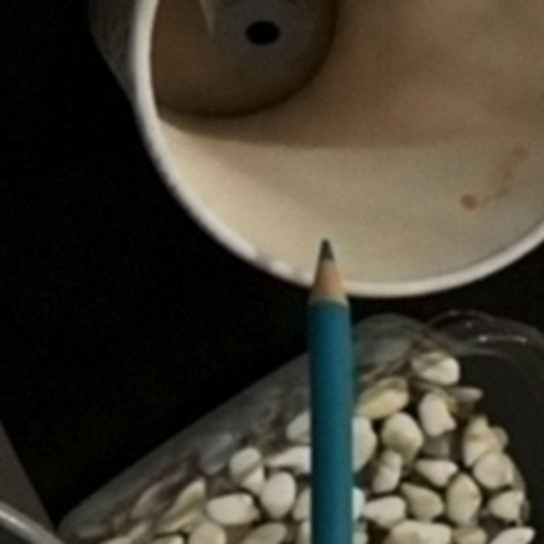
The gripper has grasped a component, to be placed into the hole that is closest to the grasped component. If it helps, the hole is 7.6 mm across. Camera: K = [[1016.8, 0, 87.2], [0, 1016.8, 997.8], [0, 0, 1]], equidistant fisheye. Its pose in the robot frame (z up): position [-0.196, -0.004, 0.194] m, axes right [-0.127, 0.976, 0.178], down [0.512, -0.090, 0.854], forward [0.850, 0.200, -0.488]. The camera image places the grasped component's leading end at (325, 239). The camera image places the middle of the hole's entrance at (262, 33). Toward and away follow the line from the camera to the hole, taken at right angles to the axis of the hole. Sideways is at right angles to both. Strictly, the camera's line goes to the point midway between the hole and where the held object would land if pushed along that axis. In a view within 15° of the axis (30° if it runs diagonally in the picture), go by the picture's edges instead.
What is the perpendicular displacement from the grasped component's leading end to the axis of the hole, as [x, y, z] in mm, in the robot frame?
[6.8, 5.3, -4.0]
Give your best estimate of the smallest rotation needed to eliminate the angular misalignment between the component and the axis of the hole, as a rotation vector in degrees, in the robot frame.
[-4, -13, 2]
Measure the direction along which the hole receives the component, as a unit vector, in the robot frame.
[-0.50, 0.00, -0.86]
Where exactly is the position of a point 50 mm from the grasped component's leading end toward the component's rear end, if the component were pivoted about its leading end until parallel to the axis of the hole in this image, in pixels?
(384, 483)
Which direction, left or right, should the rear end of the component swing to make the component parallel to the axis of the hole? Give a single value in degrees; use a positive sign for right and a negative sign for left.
10
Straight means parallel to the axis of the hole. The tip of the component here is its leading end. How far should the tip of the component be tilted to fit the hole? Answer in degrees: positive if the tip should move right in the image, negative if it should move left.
-10°
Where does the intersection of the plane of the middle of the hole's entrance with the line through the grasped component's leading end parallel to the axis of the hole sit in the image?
(250, 2)
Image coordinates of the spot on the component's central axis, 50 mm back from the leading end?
(331, 504)
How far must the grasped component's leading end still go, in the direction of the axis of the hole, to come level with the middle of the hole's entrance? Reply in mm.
75 mm
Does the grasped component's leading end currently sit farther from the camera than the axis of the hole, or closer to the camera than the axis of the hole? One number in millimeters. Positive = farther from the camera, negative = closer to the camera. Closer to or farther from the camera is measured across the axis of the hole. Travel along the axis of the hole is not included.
-9
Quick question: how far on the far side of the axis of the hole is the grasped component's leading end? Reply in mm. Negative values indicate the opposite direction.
-9
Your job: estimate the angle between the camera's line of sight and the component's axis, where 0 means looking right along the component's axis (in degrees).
59°
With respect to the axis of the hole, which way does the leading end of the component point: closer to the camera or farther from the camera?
Closer
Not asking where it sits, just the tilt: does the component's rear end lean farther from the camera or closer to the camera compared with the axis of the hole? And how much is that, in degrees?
Farther, 9°
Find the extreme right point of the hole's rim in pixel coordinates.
(280, 29)
